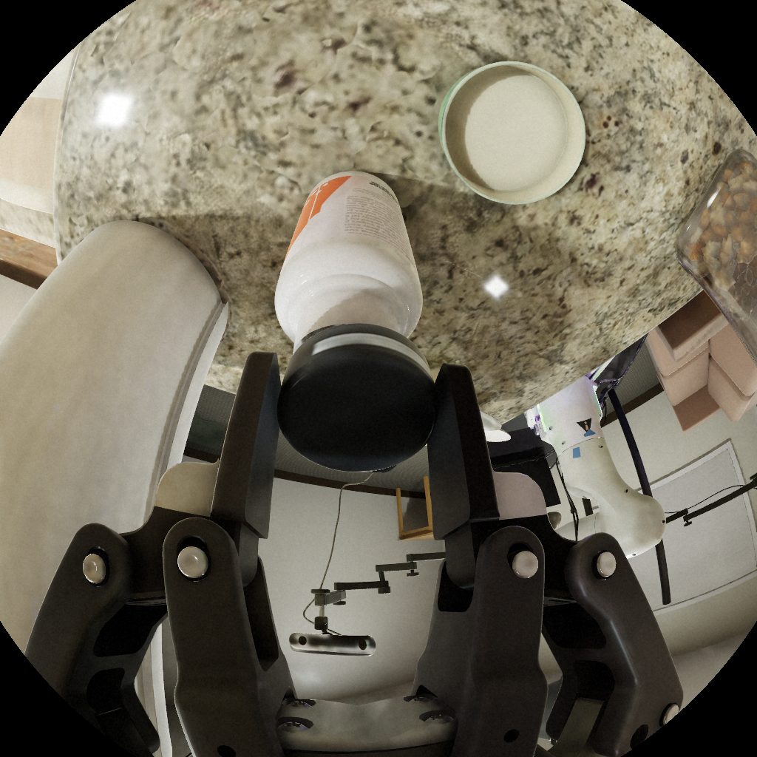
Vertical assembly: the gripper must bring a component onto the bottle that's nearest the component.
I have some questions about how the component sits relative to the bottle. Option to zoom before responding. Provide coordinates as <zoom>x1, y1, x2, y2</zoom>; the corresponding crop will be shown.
<zoom>250, 270, 490, 510</zoom>
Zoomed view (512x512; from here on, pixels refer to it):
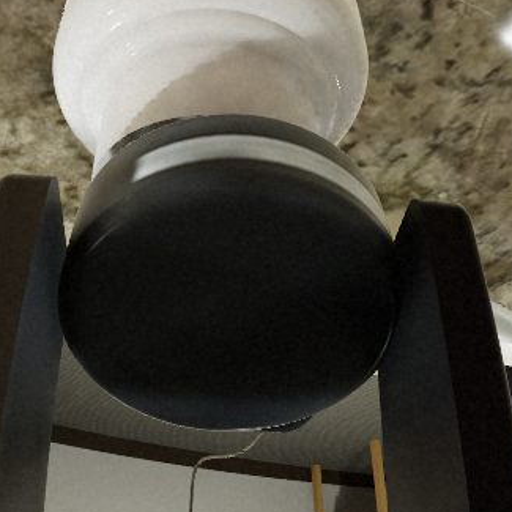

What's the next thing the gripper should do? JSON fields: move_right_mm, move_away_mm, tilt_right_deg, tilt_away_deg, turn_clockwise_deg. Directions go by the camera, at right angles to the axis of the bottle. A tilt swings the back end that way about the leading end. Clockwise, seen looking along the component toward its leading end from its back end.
{"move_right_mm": -3.0, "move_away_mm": -0.7, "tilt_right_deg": 0, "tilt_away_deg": 18, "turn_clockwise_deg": 0}

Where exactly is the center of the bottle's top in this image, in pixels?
[207, 199]

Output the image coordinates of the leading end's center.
[230, 253]

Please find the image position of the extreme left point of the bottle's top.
[90, 199]

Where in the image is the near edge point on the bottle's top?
[206, 114]

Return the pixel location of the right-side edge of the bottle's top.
[325, 199]

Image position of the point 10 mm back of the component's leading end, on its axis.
[232, 307]

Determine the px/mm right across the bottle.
7.4

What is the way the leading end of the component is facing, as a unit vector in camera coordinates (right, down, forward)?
[-0.07, -0.59, 0.80]

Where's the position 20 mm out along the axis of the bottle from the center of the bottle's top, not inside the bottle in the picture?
[206, 333]

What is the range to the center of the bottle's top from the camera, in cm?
8.9 cm

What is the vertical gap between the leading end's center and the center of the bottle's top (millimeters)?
8.3 mm

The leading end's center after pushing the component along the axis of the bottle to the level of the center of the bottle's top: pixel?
[229, 202]

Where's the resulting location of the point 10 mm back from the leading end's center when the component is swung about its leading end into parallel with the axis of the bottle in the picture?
[231, 323]
